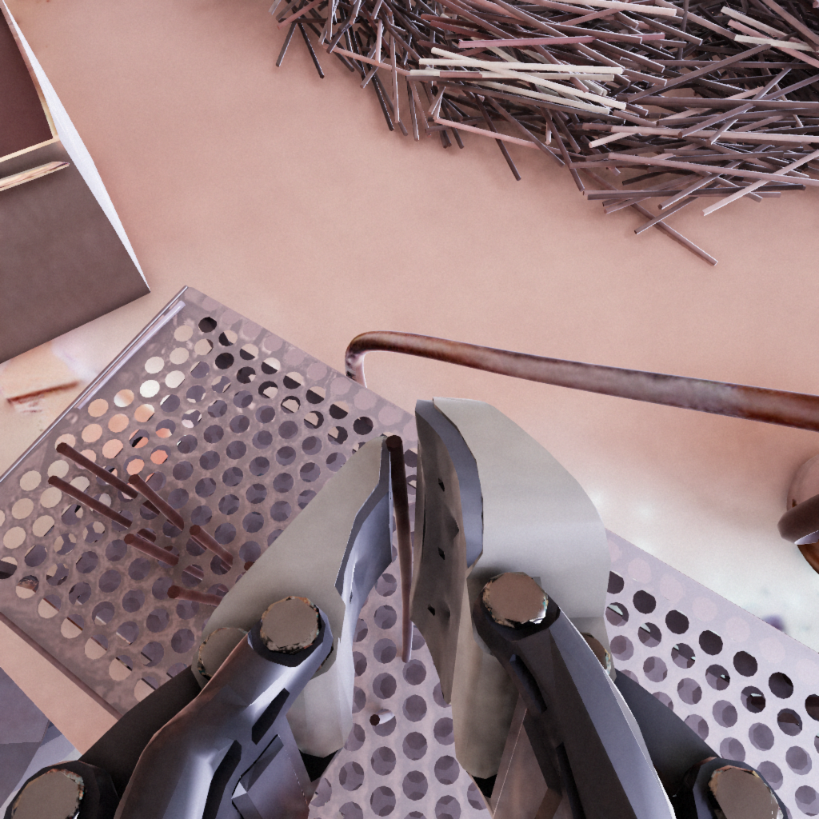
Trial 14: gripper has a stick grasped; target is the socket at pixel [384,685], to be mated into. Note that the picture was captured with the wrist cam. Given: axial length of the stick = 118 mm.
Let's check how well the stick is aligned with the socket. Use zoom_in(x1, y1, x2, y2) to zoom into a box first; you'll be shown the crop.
zoom_in(340, 610, 460, 730)
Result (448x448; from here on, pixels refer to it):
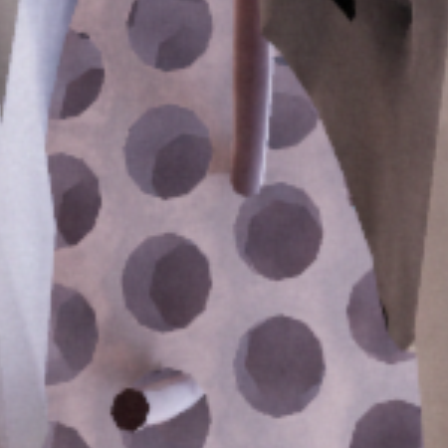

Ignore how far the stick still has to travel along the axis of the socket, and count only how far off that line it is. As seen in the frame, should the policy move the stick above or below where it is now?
Below

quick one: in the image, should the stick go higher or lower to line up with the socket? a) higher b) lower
b

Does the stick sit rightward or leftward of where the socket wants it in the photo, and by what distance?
Rightward, 7.2 mm

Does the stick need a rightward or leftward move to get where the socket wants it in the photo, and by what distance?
Leftward, 7.2 mm

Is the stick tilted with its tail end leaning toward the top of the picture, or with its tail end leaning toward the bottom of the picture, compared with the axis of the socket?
Up

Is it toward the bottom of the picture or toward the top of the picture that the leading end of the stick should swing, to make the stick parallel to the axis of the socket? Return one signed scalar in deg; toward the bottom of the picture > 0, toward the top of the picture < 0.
-16
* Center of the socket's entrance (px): [166, 282]
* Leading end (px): [247, 181]
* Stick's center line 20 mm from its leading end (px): [242, 98]
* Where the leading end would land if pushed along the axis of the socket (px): [248, 183]
